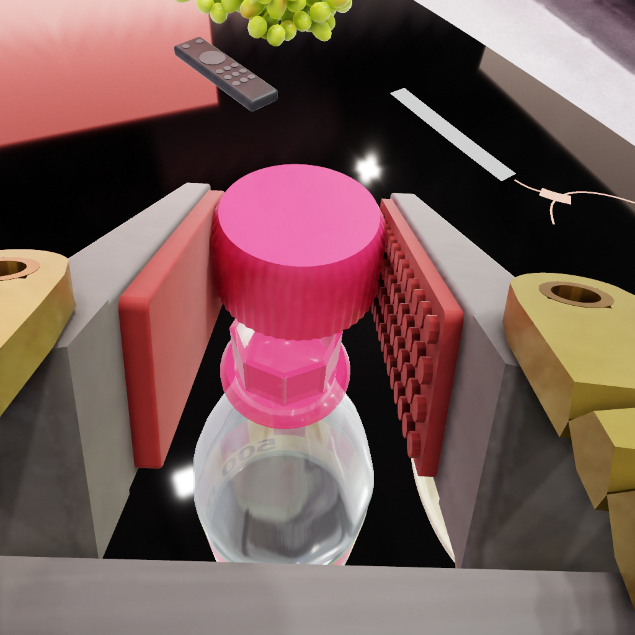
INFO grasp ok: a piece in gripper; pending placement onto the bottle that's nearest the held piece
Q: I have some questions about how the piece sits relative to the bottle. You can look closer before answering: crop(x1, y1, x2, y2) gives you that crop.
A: crop(80, 170, 400, 490)
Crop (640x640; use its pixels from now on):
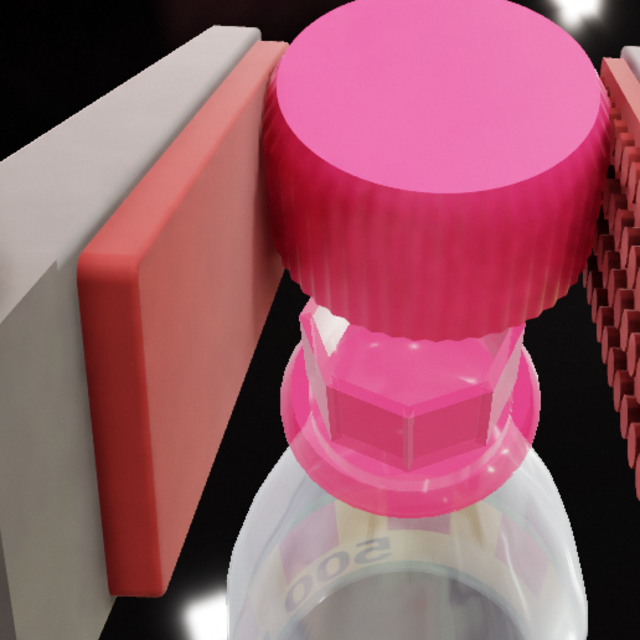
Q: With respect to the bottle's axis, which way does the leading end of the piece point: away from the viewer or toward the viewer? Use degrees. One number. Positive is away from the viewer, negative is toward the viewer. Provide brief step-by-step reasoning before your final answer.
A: If it were straight, the piece would be seen about 40° from end-on
It's seen about 45° from end-on
Its top leans 45 - 40 = 5° away from the viewer, so its leading end points toward the viewer
Final answer: -5
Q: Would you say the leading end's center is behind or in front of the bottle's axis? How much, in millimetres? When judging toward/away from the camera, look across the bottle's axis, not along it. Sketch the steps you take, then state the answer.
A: Leading end at (434, 216), bottle at (412, 319)
Gap along the axis ≈ 21.0 mm
Pushed straight on, it lands at (429, 339)
Its miss has a component of 19.4 px toward the viewer
Scale that way ≈ 7.48 px/mm
Offset = 19.4 / 7.48 = 2.6 mm
Final answer: in front, 2.6 mm
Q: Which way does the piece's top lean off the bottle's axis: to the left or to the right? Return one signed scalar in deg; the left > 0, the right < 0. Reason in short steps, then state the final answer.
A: Leading end at (434, 216)
10 mm back along its center line: (437, 135)
If it were straight, that would be at (437, 142)
The difference has a component of 0.0 px to the left
At about 11.42 px/mm, that's 0.0 / 11.42 = 0.0 mm
Its top leans asin(0.0 / 10) = 0° that way
Final answer: 0
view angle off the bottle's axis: 35 deg
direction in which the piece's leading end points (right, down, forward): [-0.06, 0.66, 0.75]
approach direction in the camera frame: [-0.06, 0.59, 0.81]
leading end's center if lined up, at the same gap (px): (415, 195)
